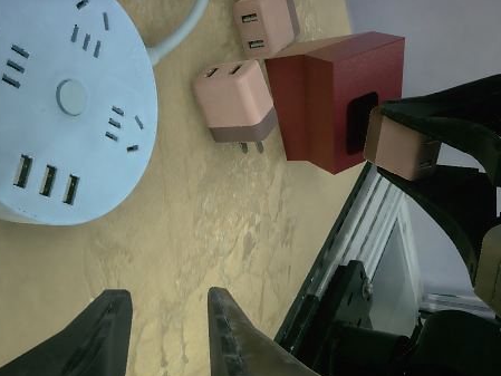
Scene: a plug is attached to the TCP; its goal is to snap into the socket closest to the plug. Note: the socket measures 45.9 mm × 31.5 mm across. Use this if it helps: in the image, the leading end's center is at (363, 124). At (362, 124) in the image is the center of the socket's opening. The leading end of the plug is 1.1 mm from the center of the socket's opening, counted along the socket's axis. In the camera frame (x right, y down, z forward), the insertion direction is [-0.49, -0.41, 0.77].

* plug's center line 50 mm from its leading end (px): (415, 146)
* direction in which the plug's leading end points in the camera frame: [-0.49, -0.44, 0.76]
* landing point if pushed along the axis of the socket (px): (362, 123)
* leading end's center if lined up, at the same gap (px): (363, 124)
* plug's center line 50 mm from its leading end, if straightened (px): (415, 144)
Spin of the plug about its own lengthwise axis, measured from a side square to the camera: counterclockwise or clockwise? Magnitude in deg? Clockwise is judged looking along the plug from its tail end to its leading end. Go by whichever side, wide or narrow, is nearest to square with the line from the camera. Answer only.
counterclockwise, 24.9 deg
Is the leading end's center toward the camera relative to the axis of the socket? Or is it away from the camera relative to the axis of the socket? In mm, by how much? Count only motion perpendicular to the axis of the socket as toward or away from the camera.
0 mm
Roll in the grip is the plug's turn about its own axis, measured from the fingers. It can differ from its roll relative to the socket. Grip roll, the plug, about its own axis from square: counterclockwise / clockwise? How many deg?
clockwise, 10.5 deg
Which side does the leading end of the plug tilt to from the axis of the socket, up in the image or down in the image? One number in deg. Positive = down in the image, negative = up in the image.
-1.5
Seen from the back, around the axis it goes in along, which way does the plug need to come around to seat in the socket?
Counterclockwise
